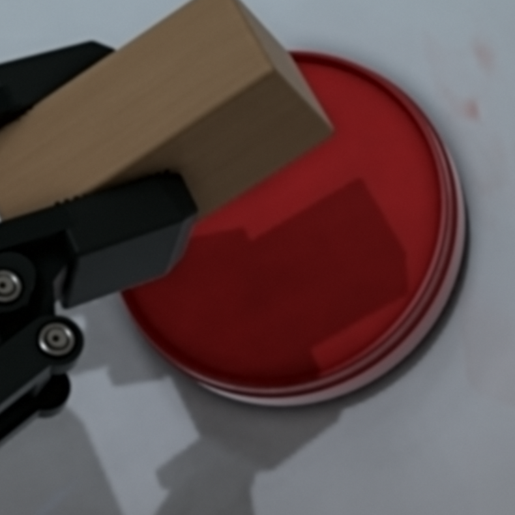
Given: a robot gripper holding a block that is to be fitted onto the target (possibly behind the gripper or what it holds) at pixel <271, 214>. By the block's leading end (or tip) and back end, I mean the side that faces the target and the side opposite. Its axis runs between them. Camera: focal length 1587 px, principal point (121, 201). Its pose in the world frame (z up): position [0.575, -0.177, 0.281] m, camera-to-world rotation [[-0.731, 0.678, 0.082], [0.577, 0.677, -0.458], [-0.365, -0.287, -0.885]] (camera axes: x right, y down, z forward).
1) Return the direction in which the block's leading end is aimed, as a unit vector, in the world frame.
[-0.05, 0.01, -1.00]
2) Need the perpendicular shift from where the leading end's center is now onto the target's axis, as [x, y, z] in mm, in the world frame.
[-3.7, -2.3, 0.0]
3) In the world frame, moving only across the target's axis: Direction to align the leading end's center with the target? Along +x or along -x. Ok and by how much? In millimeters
-x, 3.7 mm
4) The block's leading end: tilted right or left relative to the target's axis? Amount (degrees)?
right, 3 deg
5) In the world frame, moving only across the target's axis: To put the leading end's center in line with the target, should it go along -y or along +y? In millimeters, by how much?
-y, 2.3 mm
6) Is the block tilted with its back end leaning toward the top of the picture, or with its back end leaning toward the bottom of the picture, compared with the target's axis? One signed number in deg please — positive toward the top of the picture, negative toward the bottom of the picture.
-1
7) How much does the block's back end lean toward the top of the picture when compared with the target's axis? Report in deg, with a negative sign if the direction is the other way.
-1
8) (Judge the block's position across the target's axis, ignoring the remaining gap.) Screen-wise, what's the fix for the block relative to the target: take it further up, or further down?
Take it further up on the screen.
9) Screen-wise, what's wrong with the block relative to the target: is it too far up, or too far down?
It's too far down on the screen.
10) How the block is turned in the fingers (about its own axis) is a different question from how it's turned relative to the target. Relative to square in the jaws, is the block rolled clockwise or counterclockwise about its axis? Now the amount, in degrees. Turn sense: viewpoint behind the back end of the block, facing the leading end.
counterclockwise, 1 deg
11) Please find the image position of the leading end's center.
(191, 170)
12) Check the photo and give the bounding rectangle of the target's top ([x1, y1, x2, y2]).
[107, 51, 448, 389]
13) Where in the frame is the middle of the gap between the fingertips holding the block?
(156, 147)
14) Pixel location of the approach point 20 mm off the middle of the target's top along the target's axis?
(238, 181)
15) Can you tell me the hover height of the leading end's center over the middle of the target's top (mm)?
39.7 mm
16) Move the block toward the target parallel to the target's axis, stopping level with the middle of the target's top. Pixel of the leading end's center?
(264, 237)
